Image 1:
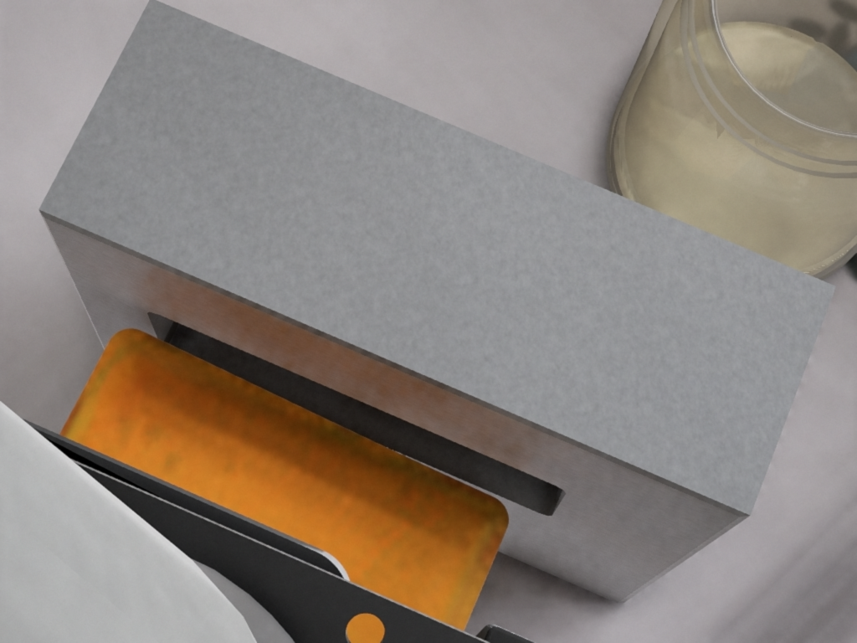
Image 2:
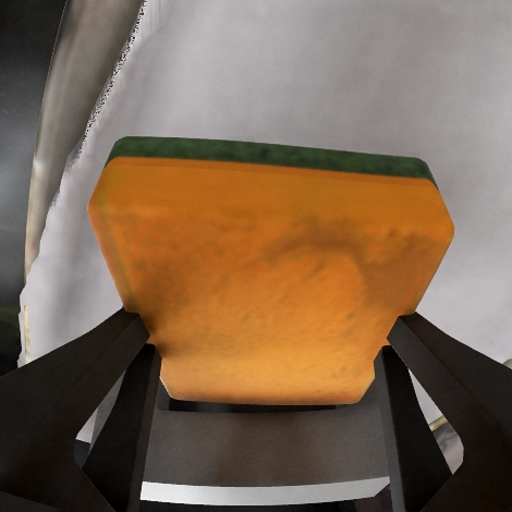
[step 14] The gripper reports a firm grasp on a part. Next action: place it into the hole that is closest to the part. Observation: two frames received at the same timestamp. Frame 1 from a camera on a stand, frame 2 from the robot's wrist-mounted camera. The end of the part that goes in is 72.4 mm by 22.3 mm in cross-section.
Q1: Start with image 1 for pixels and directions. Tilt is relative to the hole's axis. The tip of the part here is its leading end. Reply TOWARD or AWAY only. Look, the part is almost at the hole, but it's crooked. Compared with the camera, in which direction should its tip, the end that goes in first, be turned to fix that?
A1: TOWARD
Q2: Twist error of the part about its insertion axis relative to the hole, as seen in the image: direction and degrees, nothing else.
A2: clockwise 2.2°
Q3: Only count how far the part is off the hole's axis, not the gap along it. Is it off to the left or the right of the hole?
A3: left
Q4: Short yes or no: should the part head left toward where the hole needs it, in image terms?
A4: No
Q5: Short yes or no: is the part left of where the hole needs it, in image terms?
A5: Yes
